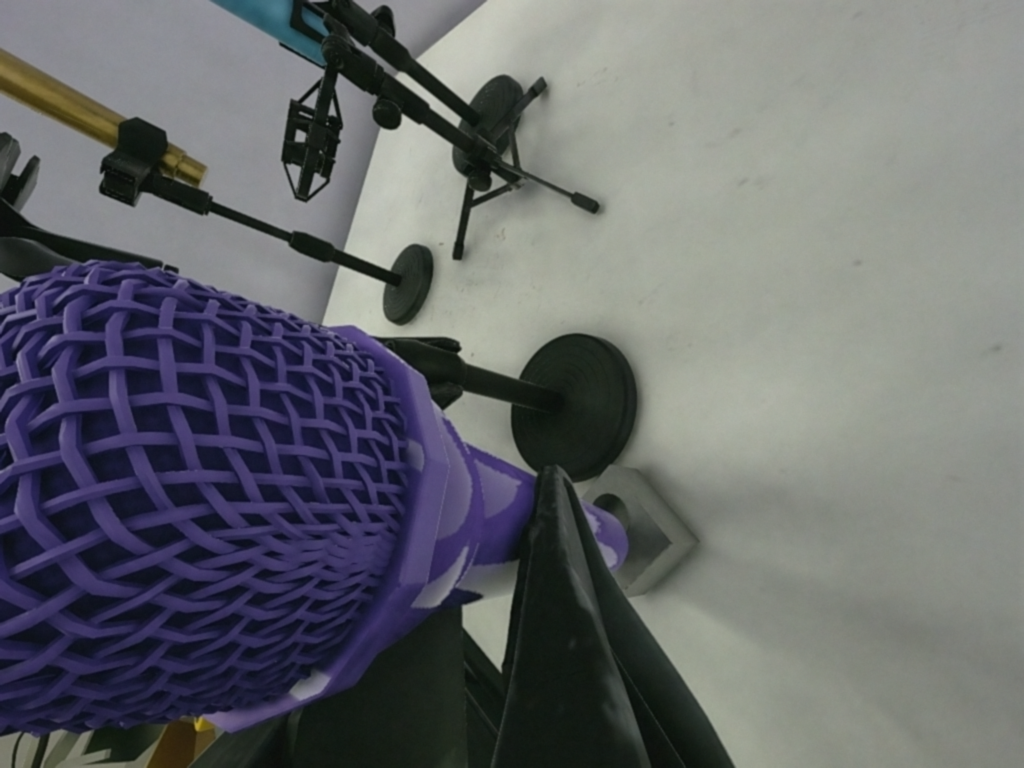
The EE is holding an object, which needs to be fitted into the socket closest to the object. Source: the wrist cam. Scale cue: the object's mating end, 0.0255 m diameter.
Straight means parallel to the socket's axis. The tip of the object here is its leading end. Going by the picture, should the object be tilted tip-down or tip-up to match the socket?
tip-up

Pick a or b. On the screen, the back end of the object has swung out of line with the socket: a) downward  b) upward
b

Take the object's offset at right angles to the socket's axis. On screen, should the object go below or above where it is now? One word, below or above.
above

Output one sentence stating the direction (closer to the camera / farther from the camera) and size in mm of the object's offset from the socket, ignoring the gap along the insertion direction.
The object is 5 mm closer to the camera.

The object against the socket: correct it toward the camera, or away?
away

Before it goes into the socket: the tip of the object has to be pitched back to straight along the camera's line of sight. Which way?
Toward the lens
